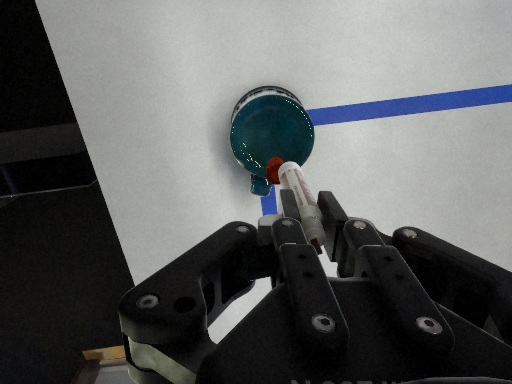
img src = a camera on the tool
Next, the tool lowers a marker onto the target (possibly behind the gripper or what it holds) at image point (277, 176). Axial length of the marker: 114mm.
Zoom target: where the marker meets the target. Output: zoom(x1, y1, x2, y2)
zoom(230, 120, 330, 220)
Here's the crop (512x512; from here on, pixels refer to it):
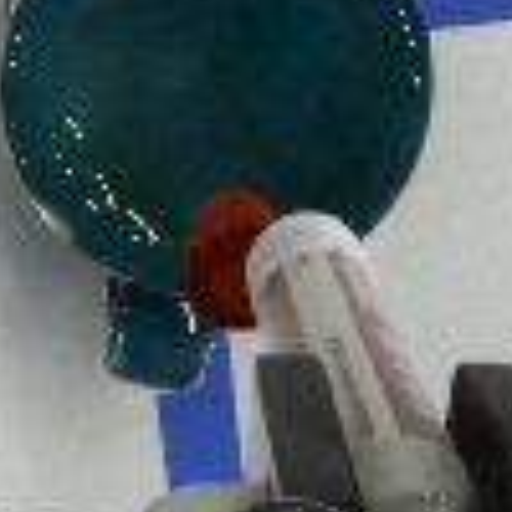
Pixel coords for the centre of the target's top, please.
(245, 289)
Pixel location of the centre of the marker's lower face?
(305, 268)
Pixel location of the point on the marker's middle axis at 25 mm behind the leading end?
(325, 325)
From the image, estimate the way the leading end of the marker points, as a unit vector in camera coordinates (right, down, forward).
[-0.01, -0.37, 0.93]
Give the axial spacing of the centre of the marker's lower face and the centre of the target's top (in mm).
0.3
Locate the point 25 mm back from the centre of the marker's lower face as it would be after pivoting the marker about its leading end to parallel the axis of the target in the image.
(324, 329)
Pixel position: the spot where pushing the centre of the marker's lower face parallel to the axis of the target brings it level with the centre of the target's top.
(304, 267)
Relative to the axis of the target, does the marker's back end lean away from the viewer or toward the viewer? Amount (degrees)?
1° toward
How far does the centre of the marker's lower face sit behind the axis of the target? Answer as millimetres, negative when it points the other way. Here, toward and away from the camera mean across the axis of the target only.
-0.9
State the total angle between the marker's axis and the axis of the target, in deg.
1
